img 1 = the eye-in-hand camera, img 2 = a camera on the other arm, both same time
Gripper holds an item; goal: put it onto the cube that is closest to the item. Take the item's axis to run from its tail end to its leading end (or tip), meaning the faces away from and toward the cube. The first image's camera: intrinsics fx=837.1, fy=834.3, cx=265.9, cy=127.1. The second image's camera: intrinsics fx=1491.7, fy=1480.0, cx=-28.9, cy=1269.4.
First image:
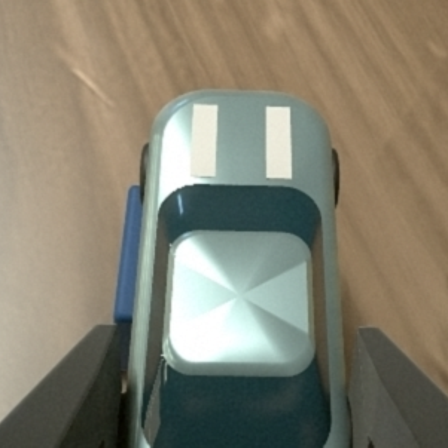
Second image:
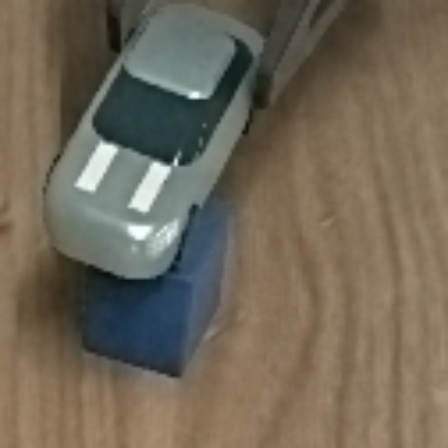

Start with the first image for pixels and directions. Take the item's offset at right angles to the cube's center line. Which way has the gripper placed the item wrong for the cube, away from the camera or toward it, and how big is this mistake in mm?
Toward the camera, 10 mm.
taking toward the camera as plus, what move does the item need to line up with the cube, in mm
-10 mm
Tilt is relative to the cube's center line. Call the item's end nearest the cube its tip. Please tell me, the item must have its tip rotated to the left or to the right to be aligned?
To the left.
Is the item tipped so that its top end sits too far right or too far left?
left
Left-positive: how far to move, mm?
9 mm
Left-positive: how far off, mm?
-9 mm
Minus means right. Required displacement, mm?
9 mm
